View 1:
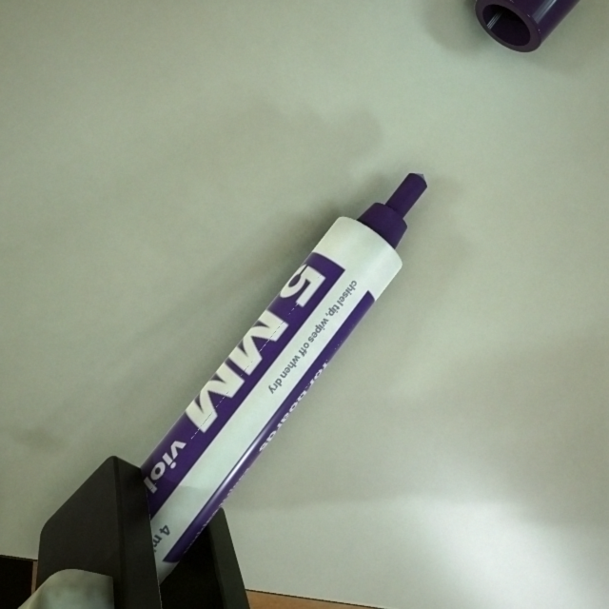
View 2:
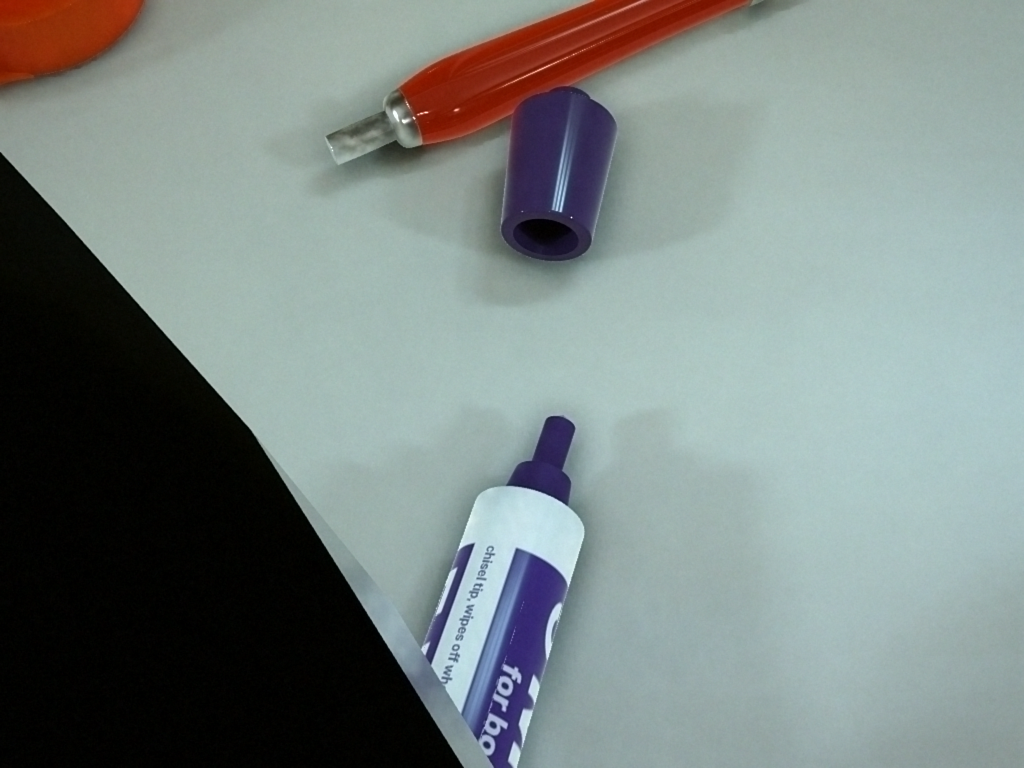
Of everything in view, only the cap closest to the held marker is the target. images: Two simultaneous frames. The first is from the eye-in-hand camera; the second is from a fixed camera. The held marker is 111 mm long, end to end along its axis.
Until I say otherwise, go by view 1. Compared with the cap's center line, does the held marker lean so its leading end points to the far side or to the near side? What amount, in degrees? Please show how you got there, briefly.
If it were straight, the held marker would be seen about 78° from end-on
It's seen about 66° from end-on
Its back end leans 78 - 66 = 12° to the near side, so its leading end points to the far side
Final answer: far side, 12°

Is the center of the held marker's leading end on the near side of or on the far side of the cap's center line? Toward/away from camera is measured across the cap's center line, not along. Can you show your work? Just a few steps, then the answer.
View 1: leading end at (423, 173), cap at (506, 25)
View 2: leading end at (563, 415), cap at (545, 237)
Let g be the gap along the axis, d the offset away from view 1's camera, and s the offset to the right in view 1
s ≈ 5.1 mm
In view 1 it looks 30.6 mm out along the axis: 0.9 g + 0.44 d - 0.01 s = 30.6
In view 2 it looks 7.4 mm across the axis (right is positive): 0.66 d + 0.76 s = 7.4
Solving: g = 31.4 mm, d = 5.3 mm
Final answer: far side

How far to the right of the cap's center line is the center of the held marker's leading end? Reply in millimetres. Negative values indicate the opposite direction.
5.1
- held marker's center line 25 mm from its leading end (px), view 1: (353, 263)
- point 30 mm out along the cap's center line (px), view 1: (411, 149)
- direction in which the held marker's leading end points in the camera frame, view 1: [0.61, -0.78, 0.11]
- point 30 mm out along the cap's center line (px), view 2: (518, 397)
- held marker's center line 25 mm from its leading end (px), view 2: (518, 551)
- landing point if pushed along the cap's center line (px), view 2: (588, 247)
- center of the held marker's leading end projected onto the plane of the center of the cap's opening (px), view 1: (517, 51)

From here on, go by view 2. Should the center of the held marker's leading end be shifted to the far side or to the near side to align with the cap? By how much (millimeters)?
near side, 1.0 mm

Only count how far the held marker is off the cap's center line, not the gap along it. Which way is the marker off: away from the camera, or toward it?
away
